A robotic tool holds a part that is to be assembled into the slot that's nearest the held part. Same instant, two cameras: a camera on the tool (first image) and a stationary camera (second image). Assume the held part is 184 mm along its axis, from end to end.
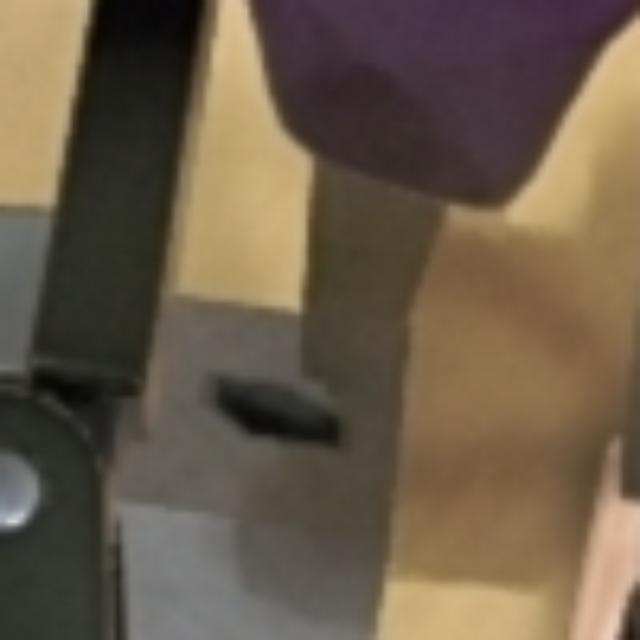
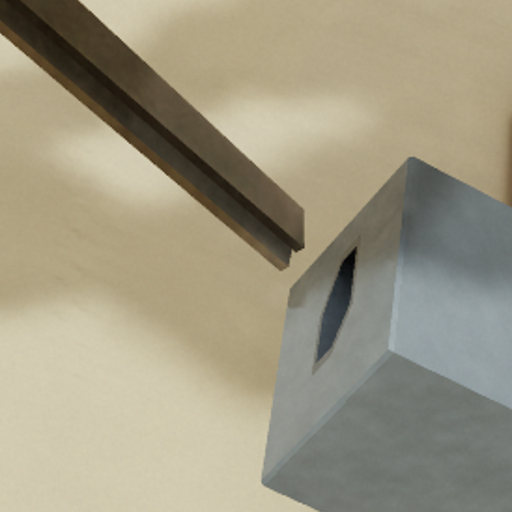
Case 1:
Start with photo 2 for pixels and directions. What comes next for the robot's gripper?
Tilt the part's tail end 13° down in the image and 11° away from the camera, pivoting on its leading end. Shift the part 4 mm down in the image and 5 mm towards the camera. Then slide it straight in.
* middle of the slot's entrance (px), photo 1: (276, 411)
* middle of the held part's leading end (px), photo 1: (339, 386)
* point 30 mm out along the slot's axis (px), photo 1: (287, 246)
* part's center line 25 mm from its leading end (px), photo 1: (352, 310)
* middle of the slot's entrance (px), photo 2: (336, 303)
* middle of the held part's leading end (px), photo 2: (297, 244)
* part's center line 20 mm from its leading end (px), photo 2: (186, 147)
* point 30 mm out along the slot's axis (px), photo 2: (122, 199)
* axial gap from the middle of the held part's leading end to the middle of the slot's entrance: 6 mm
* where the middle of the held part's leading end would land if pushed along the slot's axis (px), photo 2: (341, 266)
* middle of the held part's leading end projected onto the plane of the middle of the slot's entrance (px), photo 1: (336, 418)
